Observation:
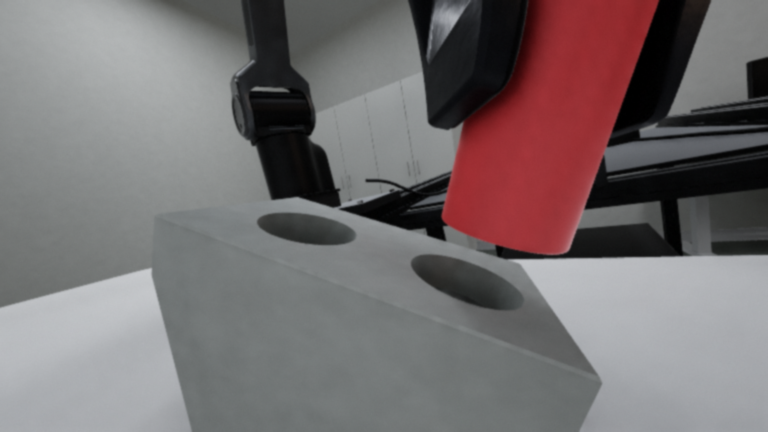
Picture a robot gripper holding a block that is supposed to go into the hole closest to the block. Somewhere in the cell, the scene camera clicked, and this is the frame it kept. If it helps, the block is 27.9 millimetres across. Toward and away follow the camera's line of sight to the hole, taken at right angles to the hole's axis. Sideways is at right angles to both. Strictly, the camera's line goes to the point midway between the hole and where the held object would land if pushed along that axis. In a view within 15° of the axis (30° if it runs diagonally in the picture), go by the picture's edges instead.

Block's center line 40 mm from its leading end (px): [553, 44]
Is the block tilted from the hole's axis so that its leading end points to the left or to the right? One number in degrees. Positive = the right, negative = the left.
2.3
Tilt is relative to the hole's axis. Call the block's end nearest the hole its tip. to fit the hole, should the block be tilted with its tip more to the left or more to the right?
left
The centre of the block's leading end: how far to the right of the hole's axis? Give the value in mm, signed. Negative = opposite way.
4
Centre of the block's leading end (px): [499, 231]
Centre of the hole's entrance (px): [464, 277]
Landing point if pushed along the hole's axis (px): [480, 286]
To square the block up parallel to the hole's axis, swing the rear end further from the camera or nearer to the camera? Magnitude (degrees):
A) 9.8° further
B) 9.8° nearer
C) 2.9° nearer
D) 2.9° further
D
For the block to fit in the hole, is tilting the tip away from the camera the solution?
No
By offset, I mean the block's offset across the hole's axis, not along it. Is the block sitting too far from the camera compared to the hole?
No
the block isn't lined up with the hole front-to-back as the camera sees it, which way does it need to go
back, away from the camera
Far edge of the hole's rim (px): [470, 262]
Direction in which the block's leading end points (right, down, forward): [-0.17, 0.96, 0.24]
